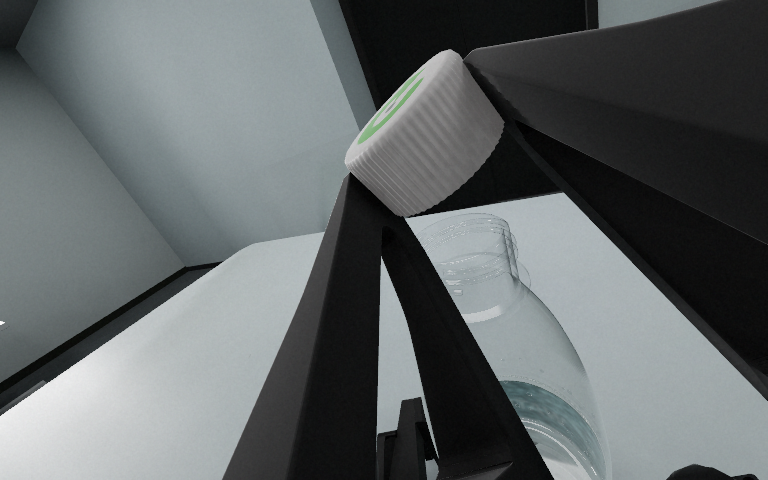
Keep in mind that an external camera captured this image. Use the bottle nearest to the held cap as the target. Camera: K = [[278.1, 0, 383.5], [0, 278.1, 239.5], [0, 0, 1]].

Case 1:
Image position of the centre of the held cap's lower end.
(440, 164)

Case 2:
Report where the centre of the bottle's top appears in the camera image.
(455, 235)

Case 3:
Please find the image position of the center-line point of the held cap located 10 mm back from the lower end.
(412, 132)

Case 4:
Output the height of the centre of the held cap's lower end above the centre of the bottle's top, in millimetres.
21

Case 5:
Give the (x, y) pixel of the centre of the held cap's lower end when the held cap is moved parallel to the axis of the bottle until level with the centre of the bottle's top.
(461, 239)

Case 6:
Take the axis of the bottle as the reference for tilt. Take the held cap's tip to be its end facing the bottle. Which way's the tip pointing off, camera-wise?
Away from the camera.

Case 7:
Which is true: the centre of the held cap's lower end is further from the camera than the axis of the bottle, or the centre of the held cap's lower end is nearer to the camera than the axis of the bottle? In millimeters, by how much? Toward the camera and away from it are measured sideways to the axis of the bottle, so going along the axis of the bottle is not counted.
3 mm nearer

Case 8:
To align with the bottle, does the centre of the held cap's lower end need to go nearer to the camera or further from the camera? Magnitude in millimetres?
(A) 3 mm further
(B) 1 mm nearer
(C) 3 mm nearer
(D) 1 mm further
A

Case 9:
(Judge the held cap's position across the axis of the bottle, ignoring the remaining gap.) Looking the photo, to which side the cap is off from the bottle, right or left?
Right

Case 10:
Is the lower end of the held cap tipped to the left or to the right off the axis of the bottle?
Right

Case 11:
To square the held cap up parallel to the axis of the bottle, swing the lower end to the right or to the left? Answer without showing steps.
Left

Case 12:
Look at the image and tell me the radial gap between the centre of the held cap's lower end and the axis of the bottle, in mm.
3
